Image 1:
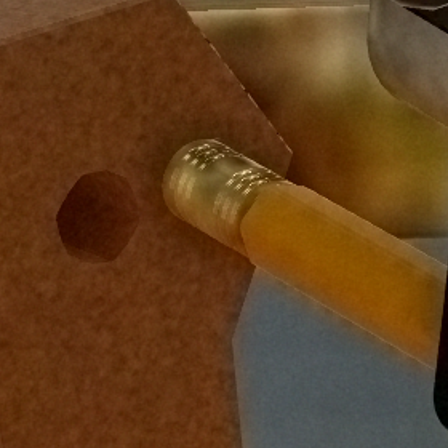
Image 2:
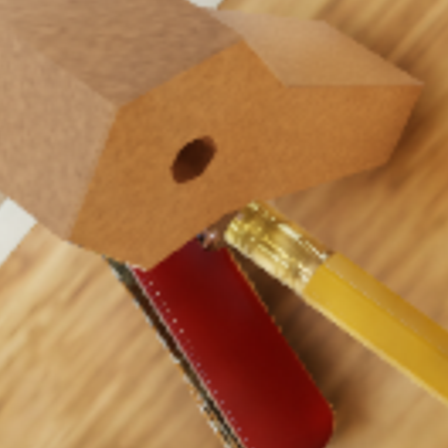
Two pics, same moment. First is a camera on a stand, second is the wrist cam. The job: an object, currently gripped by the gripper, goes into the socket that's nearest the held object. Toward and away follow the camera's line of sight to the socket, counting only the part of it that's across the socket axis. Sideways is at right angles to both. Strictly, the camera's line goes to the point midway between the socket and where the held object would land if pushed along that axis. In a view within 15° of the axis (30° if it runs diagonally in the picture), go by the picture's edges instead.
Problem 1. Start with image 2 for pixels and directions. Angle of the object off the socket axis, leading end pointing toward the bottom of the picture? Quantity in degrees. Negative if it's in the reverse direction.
0
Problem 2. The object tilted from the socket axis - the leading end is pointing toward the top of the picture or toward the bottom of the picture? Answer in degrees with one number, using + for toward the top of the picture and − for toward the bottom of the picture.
0
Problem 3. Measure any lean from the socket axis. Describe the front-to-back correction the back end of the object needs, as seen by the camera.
Leaning toward the camera
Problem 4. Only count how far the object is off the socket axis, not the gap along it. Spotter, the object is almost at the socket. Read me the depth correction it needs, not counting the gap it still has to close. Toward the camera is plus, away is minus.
-6 mm
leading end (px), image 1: (199, 177)
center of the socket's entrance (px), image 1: (98, 217)
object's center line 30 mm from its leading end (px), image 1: (384, 284)
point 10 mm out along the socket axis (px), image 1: (160, 241)
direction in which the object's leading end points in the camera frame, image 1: [-0.53, -0.29, 0.80]
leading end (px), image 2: (244, 219)
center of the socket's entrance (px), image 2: (194, 159)
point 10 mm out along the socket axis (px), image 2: (242, 194)
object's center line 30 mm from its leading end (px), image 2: (419, 347)
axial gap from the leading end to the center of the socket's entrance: 16 mm
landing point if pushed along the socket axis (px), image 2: (161, 159)
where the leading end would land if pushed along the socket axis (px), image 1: (98, 140)
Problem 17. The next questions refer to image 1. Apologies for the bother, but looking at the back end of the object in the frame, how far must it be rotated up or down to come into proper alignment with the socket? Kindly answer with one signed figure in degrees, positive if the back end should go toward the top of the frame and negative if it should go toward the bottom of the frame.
+6°
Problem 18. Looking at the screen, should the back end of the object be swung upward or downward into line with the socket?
upward
